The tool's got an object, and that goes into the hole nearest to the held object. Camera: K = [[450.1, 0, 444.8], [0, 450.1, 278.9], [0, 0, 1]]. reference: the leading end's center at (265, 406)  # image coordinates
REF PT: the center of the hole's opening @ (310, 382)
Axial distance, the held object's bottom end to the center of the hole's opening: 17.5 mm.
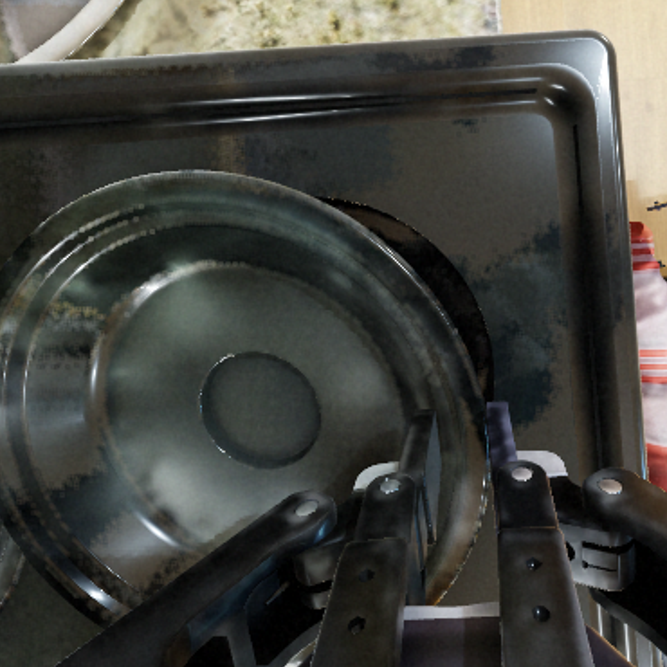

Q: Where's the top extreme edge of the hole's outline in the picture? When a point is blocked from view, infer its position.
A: (309, 196)
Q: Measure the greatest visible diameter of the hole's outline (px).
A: 373 px
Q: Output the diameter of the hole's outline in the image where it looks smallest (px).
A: 367 px
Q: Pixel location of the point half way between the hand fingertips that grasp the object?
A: (462, 433)
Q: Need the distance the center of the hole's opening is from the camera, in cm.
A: 22.0 cm
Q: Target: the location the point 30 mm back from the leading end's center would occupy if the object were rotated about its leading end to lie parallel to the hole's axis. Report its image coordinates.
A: (233, 431)
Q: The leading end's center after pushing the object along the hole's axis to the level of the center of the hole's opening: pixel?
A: (279, 395)
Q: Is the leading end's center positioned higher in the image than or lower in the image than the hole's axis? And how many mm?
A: Lower, 5.9 mm
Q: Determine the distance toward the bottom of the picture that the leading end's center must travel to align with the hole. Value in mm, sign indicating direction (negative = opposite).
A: -5.9
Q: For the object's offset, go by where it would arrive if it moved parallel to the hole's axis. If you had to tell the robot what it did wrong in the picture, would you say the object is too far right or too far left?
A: I'd say it's too far left.
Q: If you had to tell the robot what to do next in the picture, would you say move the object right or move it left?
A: I'd say move it right.
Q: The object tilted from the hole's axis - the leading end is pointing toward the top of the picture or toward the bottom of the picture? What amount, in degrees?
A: Up, 9 degrees
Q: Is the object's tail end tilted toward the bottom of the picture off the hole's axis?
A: Yes
